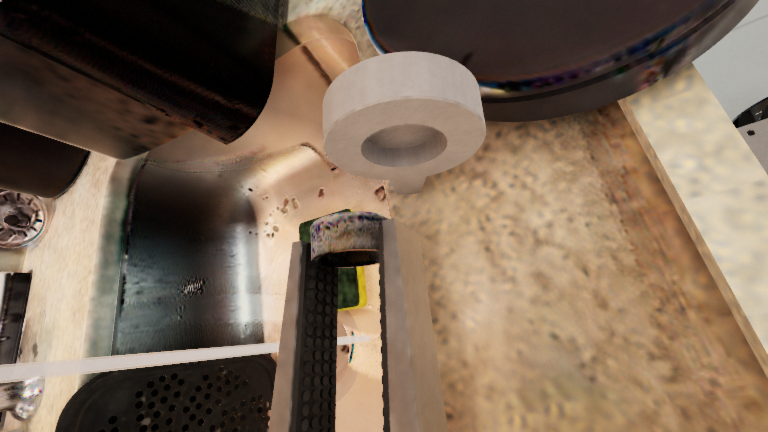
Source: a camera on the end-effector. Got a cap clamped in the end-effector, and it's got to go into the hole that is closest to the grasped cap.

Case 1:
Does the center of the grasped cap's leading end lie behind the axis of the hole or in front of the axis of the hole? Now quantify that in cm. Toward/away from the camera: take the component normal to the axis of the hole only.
Behind, 1.3 cm
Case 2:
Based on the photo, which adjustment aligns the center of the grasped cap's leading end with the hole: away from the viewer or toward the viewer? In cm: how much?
Toward, 1.3 cm
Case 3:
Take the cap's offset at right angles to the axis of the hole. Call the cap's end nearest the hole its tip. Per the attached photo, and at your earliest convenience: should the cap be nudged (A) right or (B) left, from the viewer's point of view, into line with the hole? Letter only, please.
A
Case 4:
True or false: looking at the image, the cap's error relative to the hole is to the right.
False
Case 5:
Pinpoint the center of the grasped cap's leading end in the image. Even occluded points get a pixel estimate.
(350, 223)
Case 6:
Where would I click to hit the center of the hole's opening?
(403, 148)
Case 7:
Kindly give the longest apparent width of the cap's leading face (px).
80 px
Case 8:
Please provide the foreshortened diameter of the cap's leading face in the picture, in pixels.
22 px
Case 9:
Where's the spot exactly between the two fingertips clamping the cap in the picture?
(356, 246)
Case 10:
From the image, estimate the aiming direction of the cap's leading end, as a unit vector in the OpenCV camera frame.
[-0.09, -0.95, 0.29]
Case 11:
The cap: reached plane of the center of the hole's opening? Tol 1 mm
No
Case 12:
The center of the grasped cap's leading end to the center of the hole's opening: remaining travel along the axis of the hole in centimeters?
2.3 cm
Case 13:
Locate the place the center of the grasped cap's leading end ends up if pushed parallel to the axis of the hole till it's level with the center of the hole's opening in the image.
(349, 166)
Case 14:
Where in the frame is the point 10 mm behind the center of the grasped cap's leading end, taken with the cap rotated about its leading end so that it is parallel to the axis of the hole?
(351, 249)
